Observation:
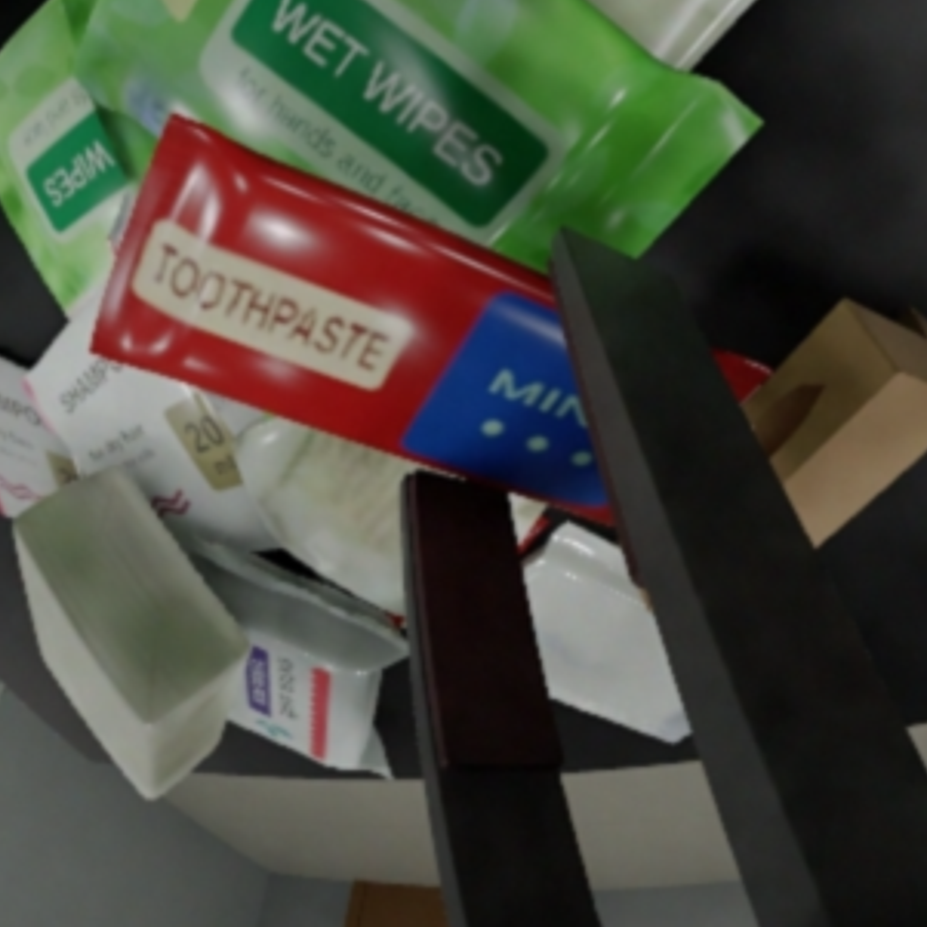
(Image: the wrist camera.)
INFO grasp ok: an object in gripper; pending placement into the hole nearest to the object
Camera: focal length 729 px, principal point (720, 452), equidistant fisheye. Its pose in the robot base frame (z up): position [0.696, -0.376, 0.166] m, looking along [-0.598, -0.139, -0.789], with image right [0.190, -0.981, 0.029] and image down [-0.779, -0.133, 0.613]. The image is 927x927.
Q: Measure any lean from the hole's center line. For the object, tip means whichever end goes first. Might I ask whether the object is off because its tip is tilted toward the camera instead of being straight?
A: Yes
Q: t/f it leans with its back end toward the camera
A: false
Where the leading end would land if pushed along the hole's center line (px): (761, 465)
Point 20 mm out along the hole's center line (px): (673, 452)
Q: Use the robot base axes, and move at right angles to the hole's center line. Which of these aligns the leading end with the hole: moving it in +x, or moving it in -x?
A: -x
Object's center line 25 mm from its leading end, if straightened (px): (582, 441)
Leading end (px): (690, 456)
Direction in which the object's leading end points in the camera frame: [0.76, 0.28, 0.59]
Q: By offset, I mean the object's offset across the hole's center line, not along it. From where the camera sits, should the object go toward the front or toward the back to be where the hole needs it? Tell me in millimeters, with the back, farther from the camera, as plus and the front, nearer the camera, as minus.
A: +5.6 mm
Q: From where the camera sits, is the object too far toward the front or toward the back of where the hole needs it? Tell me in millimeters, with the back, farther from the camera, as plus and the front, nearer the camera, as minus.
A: -5.6 mm
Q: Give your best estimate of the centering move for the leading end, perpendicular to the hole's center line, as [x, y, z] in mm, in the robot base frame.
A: [-2.5, 3.5, -3.6]
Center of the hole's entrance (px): (741, 462)
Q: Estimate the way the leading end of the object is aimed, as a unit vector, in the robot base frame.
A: [-0.43, -0.86, -0.28]
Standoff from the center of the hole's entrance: 20.7 mm
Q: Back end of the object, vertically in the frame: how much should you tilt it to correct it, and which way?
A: 10°, down
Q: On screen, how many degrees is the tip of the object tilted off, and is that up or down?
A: 10°, down
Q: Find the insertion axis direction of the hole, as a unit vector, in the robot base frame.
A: [-0.38, -0.78, -0.49]
